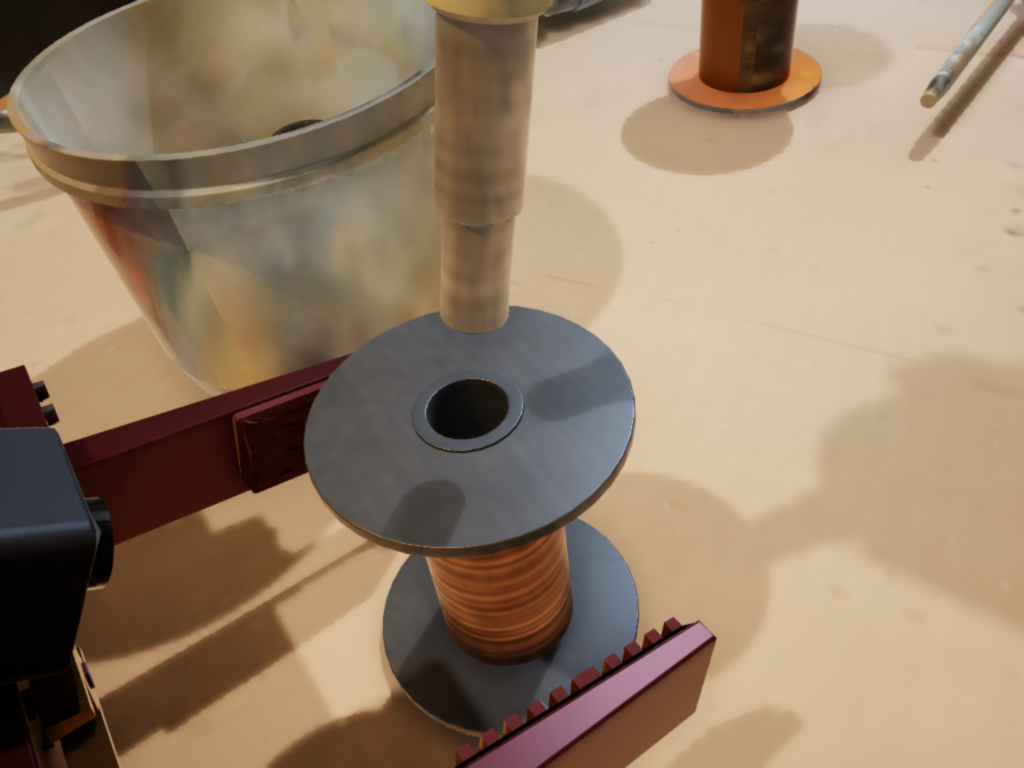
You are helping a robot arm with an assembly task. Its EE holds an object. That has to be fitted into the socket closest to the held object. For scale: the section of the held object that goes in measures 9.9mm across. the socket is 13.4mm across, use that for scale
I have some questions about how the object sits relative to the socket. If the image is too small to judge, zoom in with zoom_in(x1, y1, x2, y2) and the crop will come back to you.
zoom_in(250, 70, 660, 480)
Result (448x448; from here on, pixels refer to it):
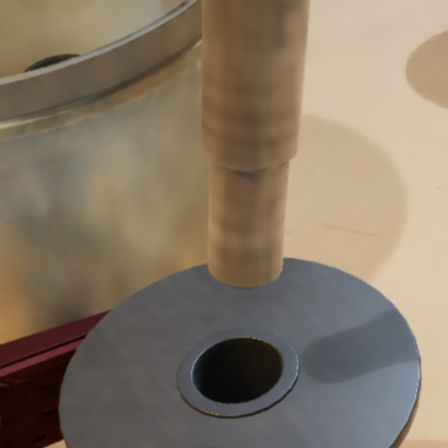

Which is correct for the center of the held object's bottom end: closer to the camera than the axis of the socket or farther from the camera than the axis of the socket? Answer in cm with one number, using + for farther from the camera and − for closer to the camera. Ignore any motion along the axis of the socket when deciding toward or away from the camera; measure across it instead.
-0.3

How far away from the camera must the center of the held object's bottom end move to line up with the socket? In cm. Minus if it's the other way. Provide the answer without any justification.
0.3
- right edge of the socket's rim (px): (281, 360)
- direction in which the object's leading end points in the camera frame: [-0.06, 0.77, 0.63]
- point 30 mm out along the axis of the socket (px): (203, 209)

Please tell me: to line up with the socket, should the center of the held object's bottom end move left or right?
left

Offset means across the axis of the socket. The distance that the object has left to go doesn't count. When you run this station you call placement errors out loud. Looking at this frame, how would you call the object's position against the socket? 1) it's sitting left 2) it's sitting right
2
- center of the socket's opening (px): (237, 369)
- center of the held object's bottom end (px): (244, 272)
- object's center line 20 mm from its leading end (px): (250, 137)

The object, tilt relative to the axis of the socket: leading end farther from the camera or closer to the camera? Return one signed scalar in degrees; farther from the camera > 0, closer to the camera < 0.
-3.4

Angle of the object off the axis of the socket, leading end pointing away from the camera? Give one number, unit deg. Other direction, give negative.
-3.4
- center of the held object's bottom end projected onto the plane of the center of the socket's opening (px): (264, 377)

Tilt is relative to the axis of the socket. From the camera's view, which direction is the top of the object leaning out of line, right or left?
Right

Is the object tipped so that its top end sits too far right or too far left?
right
